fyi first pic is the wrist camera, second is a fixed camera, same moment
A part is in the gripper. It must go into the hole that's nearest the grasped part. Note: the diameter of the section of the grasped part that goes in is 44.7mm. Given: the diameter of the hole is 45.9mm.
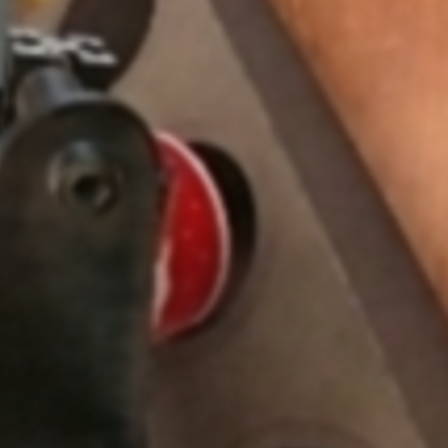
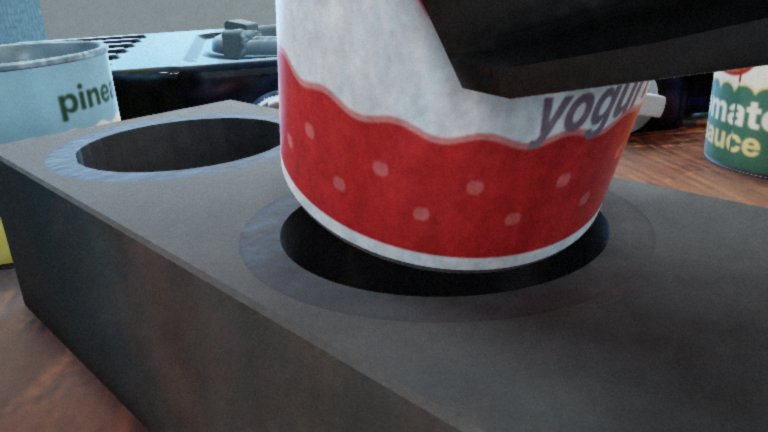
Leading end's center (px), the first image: (149, 231)
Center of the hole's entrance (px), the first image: (176, 240)
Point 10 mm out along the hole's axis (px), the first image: (143, 232)
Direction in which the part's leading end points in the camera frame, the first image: [0.65, -0.07, 0.75]
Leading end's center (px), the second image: (440, 163)
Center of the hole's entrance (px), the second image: (441, 220)
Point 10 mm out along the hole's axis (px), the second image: (439, 153)
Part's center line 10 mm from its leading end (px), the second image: (451, 100)
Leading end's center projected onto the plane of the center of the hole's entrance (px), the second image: (441, 219)
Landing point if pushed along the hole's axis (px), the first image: (177, 238)

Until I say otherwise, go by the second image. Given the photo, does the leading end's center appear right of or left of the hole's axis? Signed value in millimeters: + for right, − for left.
+0.1

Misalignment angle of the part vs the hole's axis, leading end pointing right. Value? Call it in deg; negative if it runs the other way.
-9

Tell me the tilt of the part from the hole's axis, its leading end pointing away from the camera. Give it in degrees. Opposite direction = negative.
+19

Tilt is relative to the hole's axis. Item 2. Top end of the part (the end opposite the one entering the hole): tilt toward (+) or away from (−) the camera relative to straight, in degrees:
19°
